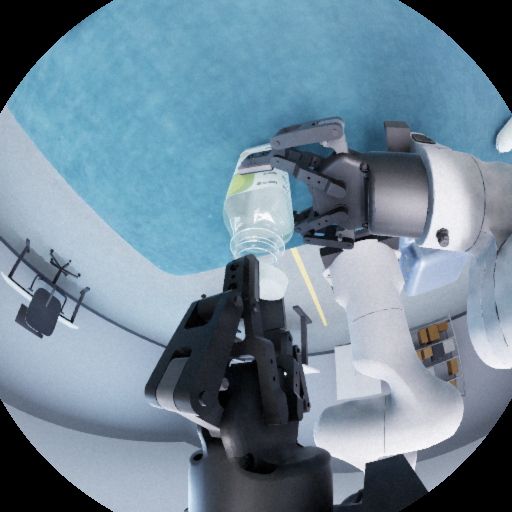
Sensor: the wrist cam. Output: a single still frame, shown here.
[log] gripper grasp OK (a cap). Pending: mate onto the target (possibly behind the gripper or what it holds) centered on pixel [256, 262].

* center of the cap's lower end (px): [264, 276]
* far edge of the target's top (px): [255, 274]
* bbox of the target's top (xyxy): [235, 248, 277, 274]
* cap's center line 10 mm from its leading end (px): [260, 287]
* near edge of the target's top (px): [256, 247]
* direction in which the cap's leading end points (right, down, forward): [0.32, -0.78, 0.54]
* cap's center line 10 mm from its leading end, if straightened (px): [263, 287]
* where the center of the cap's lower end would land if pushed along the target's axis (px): [264, 270]
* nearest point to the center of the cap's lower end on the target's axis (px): [255, 268]
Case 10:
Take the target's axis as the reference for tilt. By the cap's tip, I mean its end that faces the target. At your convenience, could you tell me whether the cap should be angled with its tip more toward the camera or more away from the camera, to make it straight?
Away
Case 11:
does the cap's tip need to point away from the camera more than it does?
yes
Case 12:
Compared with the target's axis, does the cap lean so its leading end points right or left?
right
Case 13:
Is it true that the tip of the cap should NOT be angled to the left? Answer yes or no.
no
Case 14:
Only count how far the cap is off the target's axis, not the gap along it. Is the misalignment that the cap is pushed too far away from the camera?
Yes
